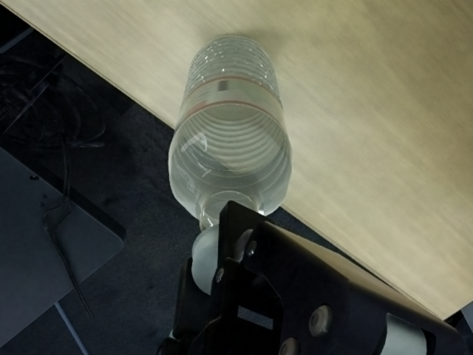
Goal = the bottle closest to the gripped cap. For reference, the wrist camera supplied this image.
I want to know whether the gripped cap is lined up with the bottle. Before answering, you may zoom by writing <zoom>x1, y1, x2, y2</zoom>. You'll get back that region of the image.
<zoom>170, 140, 320, 290</zoom>
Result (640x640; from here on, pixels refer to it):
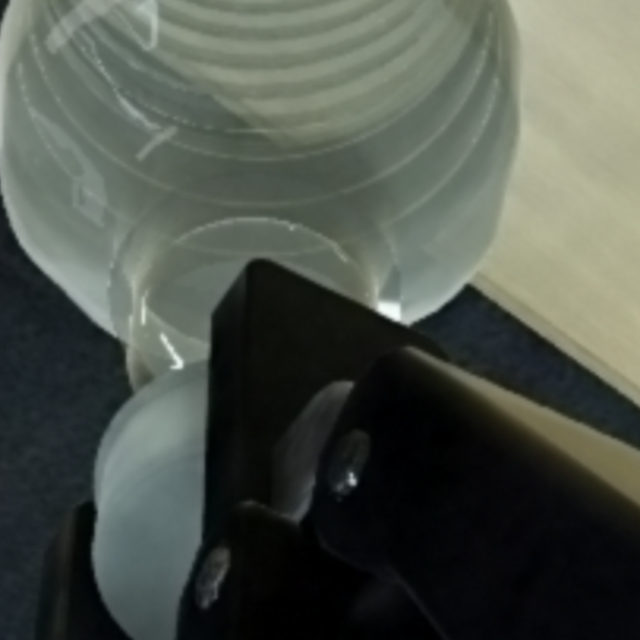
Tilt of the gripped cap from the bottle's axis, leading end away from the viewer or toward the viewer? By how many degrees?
away, 3°
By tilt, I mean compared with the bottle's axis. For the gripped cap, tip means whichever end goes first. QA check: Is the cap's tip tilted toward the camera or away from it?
The tip is tilted 3° away from the camera.
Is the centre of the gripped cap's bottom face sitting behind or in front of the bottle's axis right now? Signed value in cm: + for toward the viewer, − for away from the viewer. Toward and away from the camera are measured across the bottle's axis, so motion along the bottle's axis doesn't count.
0.0
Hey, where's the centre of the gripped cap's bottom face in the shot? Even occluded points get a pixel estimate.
[254, 485]
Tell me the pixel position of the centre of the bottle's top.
[254, 320]
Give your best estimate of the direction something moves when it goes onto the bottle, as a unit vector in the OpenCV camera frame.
[0.00, -0.52, 0.86]
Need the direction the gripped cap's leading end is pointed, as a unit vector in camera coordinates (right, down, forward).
[0.05, -0.48, 0.88]
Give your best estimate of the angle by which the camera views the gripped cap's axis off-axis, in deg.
38°
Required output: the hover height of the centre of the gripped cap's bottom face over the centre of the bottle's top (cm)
2.6 cm
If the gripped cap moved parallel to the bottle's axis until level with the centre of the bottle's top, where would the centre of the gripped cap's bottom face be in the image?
[257, 320]
